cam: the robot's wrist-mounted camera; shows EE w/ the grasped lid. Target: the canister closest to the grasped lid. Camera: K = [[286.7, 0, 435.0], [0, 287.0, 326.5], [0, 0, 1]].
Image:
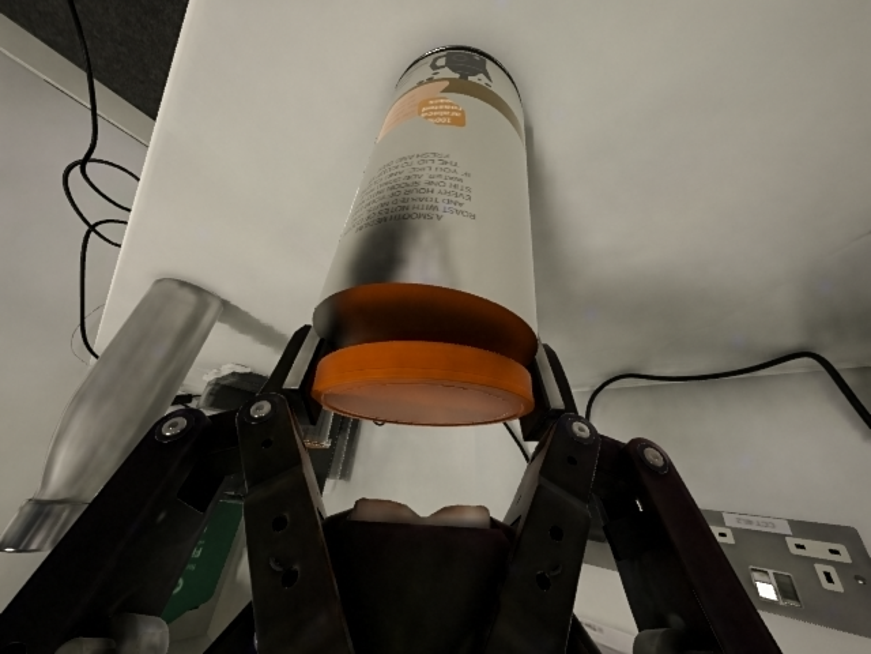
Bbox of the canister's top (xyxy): [312, 283, 538, 382]
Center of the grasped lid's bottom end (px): x=424, y=383
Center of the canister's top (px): x=424, y=348
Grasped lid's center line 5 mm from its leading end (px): x=423, y=396

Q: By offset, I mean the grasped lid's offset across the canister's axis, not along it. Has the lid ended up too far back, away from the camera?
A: Yes

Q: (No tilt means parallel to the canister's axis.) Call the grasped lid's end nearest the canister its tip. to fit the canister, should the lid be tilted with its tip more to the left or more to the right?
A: right

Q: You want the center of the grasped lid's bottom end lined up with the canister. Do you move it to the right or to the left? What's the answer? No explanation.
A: Left

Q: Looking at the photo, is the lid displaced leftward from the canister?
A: No
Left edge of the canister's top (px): x=316, y=334
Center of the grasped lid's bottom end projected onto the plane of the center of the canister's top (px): x=426, y=365
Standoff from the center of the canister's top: 7 mm
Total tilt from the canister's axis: 4.1°
